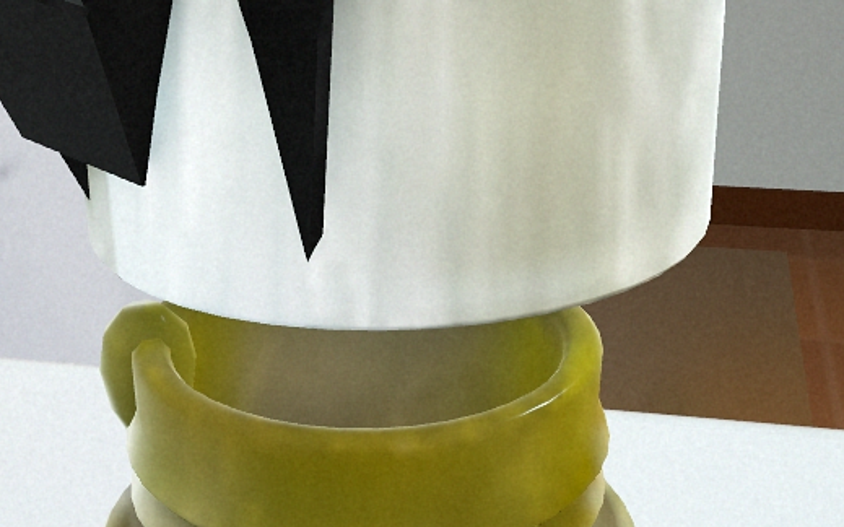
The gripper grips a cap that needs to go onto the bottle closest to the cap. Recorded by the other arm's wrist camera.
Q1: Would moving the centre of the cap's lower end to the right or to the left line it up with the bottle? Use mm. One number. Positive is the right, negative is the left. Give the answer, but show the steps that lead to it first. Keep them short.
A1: Bottom at [396, 214], bottle at [349, 322]
Gap along the axis ≈ 6.9 mm
Pushed straight on, it lands at [395, 336]
Its miss has a component of 46.2 px to the right
Scale that way ≈ 18.35 px/mm
Offset = 46.2 / 18.35 = 2.5 mm
Answer: -2.5
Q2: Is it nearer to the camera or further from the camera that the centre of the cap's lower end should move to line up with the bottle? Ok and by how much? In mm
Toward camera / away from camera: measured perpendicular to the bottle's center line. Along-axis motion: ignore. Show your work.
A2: Bottom at [396, 214], bottle at [349, 322]
Gap along the axis ≈ 6.9 mm
Pushed straight on, it lands at [395, 336]
Its miss has a component of 14.1 px nearer to the camera
Scale that way ≈ 7.9 px/mm
Offset = 14.1 / 7.9 = 1.8 mm
Answer: Further, 1.8 mm
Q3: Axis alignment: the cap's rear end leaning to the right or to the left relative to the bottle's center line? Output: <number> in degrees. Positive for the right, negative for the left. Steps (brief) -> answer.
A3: Bottom at [396, 214]
10 mm back along its center line: [392, 13]
If it were straight, that would be at [397, 15]
The difference has a component of 5.3 px to the left
At about 20.83 px/mm, that's 5.3 / 20.83 = 0.3 mm
Its rear end leans asin(0.3 / 10) = 2° that way, so its bottom points to the right
Answer: -2
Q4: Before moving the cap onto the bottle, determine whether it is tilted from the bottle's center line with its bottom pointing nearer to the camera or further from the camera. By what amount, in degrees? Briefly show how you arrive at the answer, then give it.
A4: Bottom at [396, 214]
10 mm back along its center line: [392, 13]
If it were straight, that would be at [397, 15]
The difference has a component of 2.6 px further from the camera
At about 5.26 px/mm, that's 2.6 / 5.26 = 0.5 mm
Its rear end leans asin(0.5 / 10) = 3° that way, so its bottom points nearer to the camera
Answer: Nearer, 3°
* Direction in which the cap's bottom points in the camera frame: [0.04, 0.87, 0.50]
